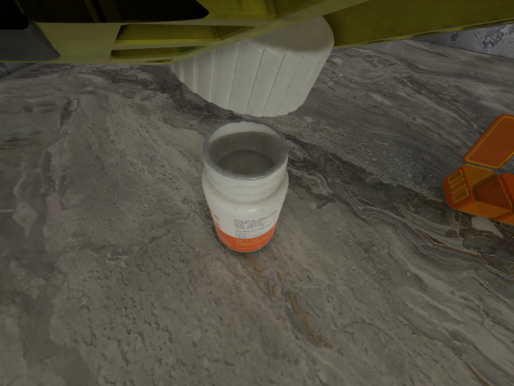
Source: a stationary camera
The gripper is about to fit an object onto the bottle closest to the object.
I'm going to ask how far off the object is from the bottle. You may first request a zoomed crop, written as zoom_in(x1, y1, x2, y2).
zoom_in(160, 0, 410, 250)
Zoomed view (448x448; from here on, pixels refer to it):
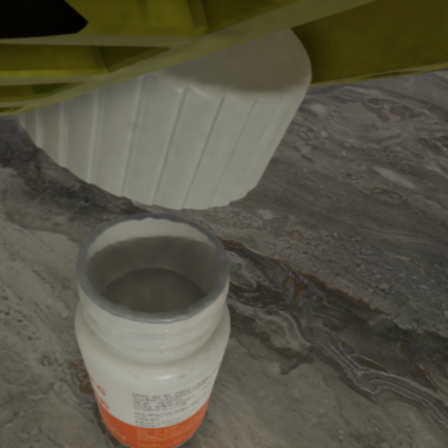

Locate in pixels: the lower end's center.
(148,120)

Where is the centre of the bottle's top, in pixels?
(153,259)

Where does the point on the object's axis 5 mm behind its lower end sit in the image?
(156,87)

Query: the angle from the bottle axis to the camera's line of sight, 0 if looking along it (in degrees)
47

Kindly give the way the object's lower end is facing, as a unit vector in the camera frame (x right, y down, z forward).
[-0.28, 0.47, 0.83]

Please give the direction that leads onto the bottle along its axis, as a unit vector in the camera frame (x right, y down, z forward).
[-0.05, 0.55, 0.83]

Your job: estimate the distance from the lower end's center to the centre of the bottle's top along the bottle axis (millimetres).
28.7

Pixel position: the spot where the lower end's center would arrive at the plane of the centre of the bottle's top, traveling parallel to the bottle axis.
(149,254)

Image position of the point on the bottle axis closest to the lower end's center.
(154,125)

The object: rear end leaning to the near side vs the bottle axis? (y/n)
yes

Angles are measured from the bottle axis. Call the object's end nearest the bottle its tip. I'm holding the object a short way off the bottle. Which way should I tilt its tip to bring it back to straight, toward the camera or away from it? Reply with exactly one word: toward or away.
toward

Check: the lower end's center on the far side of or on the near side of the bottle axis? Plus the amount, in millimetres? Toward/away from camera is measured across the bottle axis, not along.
1.7 mm to the far side
